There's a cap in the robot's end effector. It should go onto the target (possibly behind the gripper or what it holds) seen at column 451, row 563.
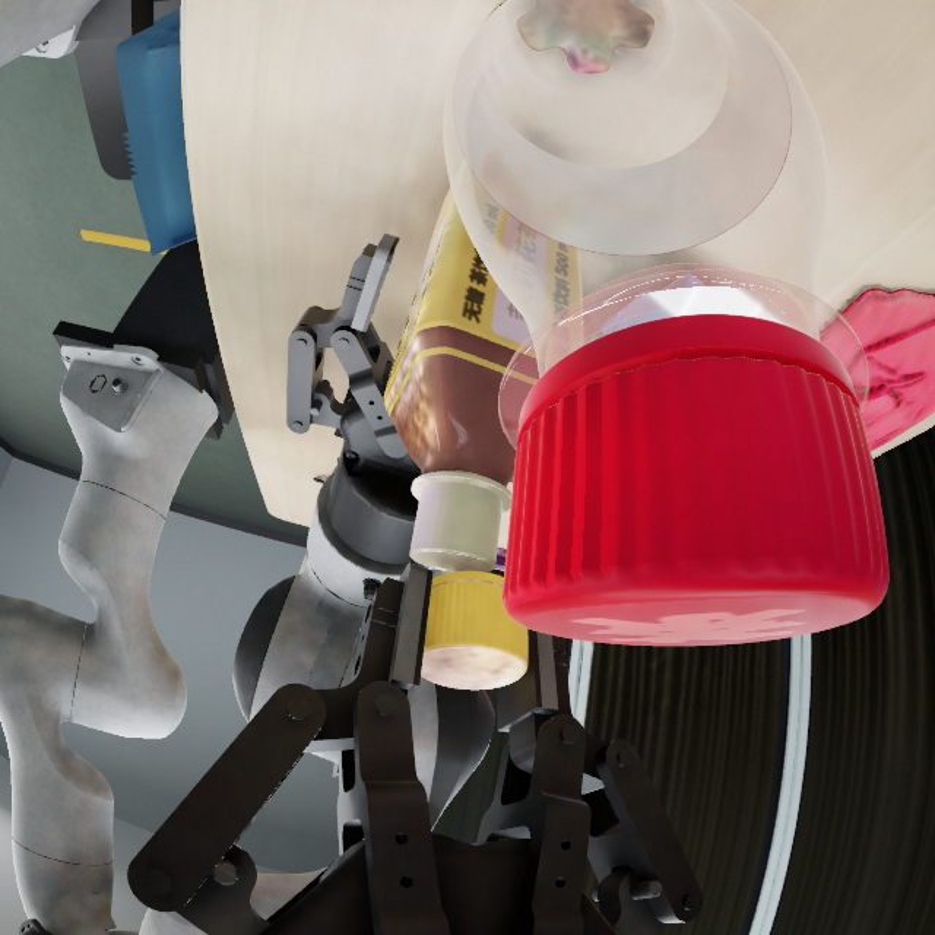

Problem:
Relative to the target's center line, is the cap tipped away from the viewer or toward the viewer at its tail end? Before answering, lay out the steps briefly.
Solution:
If it were straight, the cap would be seen about 81° from end-on
It's seen about 58° from end-on
Its tail end leans 81 - 58 = 23° toward the viewer, so its leading end points away from the viewer
Answer: Toward

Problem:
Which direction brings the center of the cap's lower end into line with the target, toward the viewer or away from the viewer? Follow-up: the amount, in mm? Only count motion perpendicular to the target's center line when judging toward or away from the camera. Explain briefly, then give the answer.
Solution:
Leading end at [472, 601], target at [451, 563]
Gap along the axis ≈ 10.0 mm
Pushed straight on, it lands at [477, 569]
Its miss has a component of 1.7 px away from the viewer
Scale that way ≈ 0.76 px/mm
Offset = 1.7 / 0.76 = 2.2 mm
Answer: 2.2 mm toward

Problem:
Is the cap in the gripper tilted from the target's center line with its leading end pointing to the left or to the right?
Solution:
Left
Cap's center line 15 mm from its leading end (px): [470, 647]
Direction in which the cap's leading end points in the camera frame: [0.05, -0.66, 0.75]
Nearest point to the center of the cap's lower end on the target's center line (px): [446, 596]
